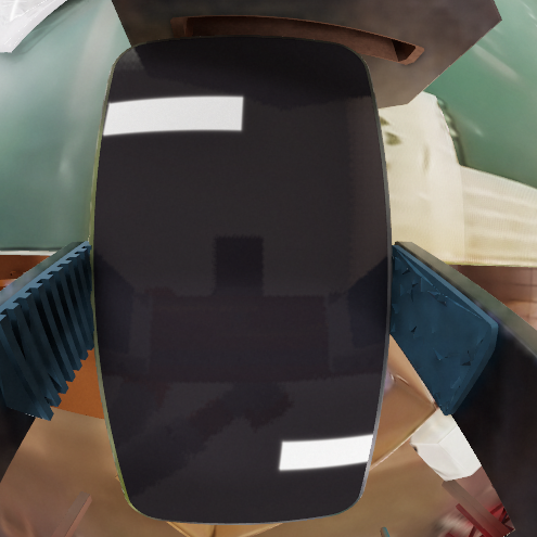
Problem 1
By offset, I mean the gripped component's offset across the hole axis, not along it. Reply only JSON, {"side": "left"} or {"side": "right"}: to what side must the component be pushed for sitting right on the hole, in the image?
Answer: {"side": "right"}

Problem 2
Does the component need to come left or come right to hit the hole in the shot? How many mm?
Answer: Right, 21.6 mm

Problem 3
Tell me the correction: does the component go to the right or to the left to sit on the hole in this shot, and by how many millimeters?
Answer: To the right, 21.6 millimeters

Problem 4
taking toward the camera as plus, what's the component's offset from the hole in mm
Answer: +3.4 mm

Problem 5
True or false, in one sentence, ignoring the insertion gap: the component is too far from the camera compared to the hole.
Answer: False, it is not too far from the camera.
